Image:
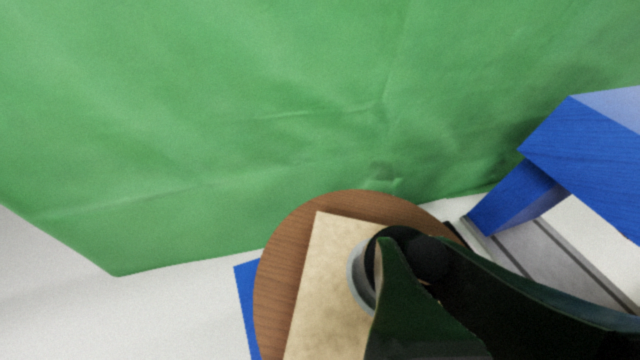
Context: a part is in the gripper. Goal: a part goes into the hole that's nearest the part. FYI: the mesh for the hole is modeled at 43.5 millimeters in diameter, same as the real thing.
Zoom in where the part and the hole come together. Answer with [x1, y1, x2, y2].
[310, 170, 480, 340]
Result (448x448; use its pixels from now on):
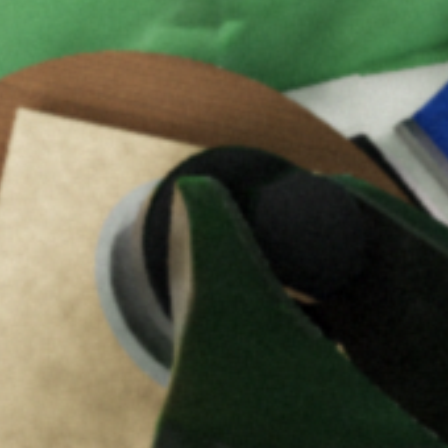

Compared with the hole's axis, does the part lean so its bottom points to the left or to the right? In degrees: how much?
5 degrees right

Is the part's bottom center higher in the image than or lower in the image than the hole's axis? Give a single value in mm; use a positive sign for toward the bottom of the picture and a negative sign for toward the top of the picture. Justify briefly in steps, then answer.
Bottom at [226, 259], hole at [206, 279]
Gap along the axis ≈ 6.6 mm
Pushed straight in, it lands at [216, 270]
Its miss has a component of 9.2 px toward the top of the picture
Scale that way ≈ 4.61 px/mm
Offset = 9.2 / 4.61 = 2.0 mm
Final answer: -2.0

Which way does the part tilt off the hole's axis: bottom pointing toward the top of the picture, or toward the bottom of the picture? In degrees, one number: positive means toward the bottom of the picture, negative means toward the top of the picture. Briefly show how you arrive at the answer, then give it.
Bottom at [226, 259]
30 mm back along its center line: [278, 240]
If it were straight, that would be at [284, 196]
The difference has a component of 43.7 px toward the bottom of the picture
At about 5.57 px/mm, that's 43.7 / 5.57 = 7.8 mm
Its rear end leans asin(7.8 / 30) = 15° that way, so its bottom points toward the top of the picture
Final answer: -15

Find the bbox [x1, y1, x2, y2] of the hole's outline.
[109, 188, 303, 389]

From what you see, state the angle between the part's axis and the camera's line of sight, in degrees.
19

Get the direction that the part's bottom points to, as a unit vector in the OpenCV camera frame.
[-0.02, 0.44, 0.90]

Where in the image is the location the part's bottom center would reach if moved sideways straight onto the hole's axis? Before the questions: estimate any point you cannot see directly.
[216, 268]
